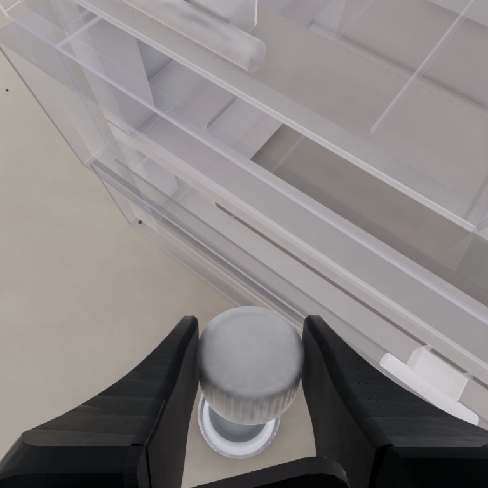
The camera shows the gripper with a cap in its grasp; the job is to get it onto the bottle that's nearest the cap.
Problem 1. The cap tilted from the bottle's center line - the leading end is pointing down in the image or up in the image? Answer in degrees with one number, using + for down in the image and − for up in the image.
+26

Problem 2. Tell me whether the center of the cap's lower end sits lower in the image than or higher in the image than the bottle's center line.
Higher

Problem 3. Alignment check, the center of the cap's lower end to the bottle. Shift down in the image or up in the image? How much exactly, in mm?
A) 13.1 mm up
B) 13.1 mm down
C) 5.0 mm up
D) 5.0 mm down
B
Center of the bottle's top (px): (239, 413)
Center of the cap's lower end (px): (248, 375)
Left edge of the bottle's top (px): (199, 413)
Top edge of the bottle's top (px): (239, 371)
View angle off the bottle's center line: 2 degrees
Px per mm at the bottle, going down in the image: 2.8
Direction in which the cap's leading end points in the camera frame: [-0.03, 0.76, 0.65]
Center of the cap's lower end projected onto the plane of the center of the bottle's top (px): (247, 377)
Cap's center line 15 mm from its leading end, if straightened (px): (250, 372)
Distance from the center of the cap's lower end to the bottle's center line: 13.5 mm
